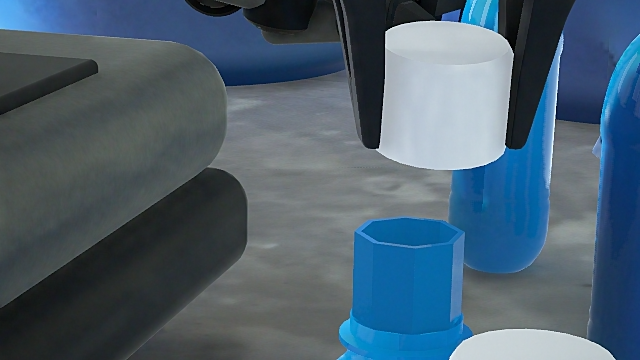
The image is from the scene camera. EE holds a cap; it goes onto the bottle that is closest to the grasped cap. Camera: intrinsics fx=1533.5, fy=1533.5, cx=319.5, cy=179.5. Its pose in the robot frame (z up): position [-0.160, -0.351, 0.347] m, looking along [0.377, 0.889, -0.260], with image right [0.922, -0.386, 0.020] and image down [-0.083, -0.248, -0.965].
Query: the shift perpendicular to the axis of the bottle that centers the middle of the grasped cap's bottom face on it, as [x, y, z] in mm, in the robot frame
[-5.2, 2.3, 0.0]
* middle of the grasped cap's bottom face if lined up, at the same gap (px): (413,141)
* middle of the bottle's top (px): (409,231)
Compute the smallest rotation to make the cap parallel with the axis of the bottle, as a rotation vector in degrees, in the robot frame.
[-10, 3, 0]
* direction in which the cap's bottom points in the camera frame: [-0.03, 0.91, 0.42]
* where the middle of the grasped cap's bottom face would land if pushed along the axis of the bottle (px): (434,232)
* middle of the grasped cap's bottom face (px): (437,141)
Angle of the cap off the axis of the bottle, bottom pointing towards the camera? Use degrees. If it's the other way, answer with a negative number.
-10
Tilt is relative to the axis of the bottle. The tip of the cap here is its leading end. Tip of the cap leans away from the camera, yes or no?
Yes
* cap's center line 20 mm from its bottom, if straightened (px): (441,55)
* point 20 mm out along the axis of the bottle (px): (412,147)
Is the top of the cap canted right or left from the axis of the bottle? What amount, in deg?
right, 1°
